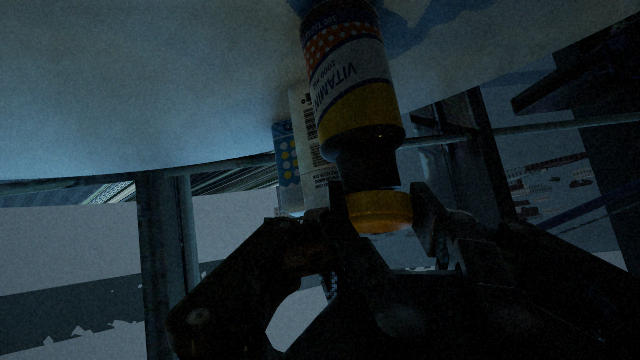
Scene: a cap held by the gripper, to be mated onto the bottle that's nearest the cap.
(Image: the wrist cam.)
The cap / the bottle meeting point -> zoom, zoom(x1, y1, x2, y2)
zoom(310, 150, 430, 270)
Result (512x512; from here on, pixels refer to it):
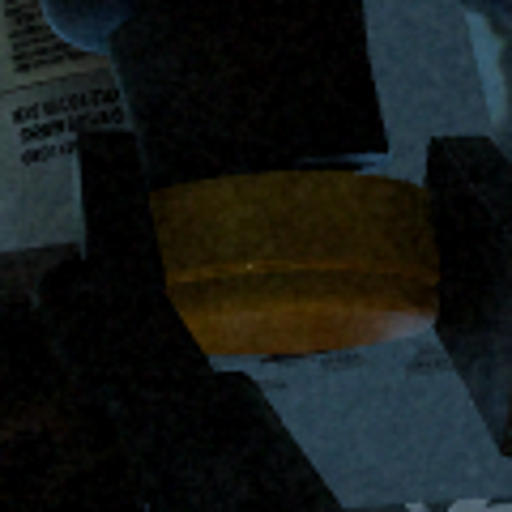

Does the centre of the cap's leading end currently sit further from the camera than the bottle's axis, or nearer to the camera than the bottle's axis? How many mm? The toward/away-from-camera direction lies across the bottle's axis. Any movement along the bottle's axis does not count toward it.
Unclear from this view: probably between 5.0 mm nearer and 14.0 mm further. A closer look or another angle would help.

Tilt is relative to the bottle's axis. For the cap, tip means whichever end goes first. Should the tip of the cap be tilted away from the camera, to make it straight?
No

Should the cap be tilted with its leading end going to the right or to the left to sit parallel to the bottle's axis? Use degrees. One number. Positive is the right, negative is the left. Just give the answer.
-6.5

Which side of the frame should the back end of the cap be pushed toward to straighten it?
Right

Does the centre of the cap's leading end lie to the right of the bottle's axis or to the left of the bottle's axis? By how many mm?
0.4 mm left

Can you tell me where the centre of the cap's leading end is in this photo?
(268,213)

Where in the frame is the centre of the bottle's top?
(265,184)

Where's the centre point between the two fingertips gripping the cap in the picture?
(273,205)

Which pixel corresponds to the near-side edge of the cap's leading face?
(263,173)

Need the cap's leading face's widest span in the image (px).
324

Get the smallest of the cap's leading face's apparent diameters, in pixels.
73

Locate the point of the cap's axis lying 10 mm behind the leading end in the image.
(274,292)

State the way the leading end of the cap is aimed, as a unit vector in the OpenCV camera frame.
[-0.03, -0.96, 0.29]

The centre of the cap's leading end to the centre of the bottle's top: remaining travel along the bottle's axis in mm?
3.7 mm

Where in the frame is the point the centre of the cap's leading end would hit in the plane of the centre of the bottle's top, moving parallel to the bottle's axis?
(263,184)
